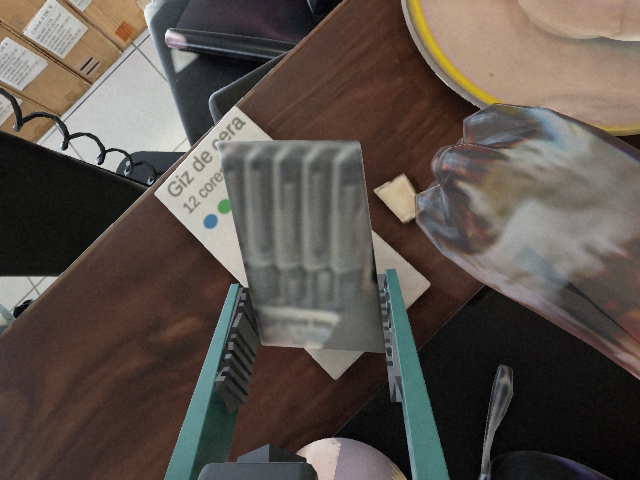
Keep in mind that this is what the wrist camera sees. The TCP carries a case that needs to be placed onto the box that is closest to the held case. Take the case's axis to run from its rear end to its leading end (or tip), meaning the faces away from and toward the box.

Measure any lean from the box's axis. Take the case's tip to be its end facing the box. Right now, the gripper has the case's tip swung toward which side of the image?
Left

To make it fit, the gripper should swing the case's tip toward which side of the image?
Right

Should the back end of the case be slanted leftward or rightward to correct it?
It should be slanted leftward.

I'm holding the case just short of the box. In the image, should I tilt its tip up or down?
Down

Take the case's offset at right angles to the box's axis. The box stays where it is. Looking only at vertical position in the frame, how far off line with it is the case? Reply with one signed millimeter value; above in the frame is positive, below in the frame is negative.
-12.5 mm

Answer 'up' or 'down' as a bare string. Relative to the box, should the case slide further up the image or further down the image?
up

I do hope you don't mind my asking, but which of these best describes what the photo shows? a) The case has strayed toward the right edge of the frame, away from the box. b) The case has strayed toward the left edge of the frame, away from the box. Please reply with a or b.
a

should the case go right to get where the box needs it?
no

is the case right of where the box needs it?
yes
